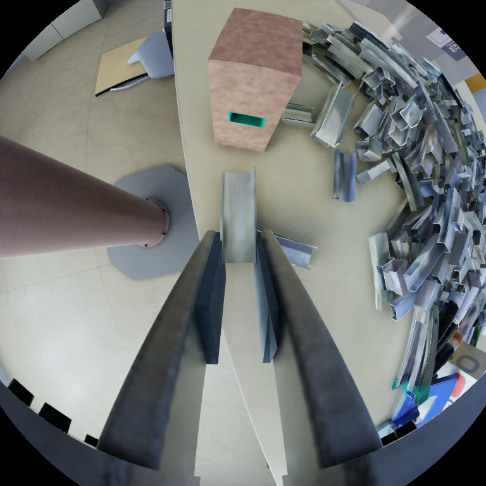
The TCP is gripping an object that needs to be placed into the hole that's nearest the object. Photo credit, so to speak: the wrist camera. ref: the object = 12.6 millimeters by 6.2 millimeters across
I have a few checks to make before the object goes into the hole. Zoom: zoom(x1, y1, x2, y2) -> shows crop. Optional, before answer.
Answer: zoom(120, 90, 360, 330)
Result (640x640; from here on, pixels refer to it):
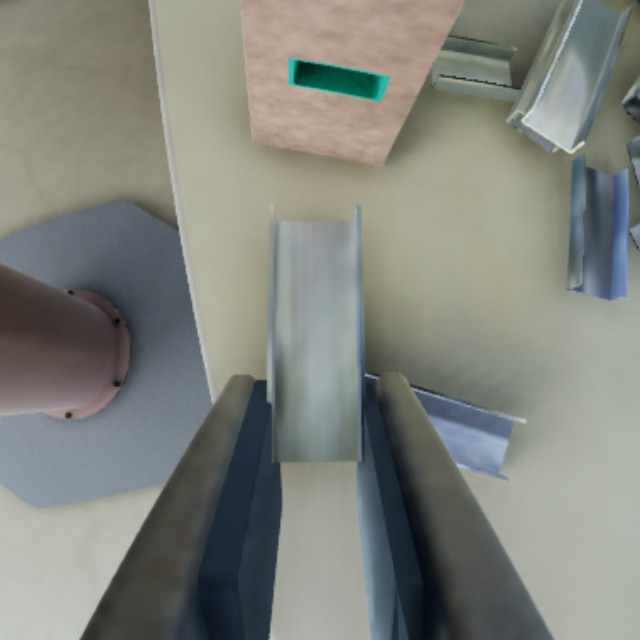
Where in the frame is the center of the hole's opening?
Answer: [337, 80]
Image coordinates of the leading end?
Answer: [315, 213]
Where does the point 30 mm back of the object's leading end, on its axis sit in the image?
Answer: [316, 423]
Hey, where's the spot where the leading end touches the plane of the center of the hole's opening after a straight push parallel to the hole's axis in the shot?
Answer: [341, 79]
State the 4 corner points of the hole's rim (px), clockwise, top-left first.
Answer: [294, 60], [384, 76], [376, 99], [293, 84]
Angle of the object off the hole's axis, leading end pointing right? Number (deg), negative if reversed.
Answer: -10
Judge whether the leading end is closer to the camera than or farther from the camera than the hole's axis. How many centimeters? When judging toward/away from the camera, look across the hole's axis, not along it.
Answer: closer, 0.03 cm
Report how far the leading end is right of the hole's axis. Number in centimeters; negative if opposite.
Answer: 0.07
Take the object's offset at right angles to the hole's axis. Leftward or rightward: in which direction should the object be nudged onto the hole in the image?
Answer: Leftward
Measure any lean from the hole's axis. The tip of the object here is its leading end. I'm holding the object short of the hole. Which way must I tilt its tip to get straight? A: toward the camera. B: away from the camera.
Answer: A
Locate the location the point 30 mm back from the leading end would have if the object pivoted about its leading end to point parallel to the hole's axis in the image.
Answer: [279, 420]
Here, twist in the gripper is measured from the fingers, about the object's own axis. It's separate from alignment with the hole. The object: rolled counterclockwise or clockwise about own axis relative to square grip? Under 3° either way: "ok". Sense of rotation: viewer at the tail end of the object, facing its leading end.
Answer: ok
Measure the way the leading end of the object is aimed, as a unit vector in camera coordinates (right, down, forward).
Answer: [-0.01, -1.00, 0.08]
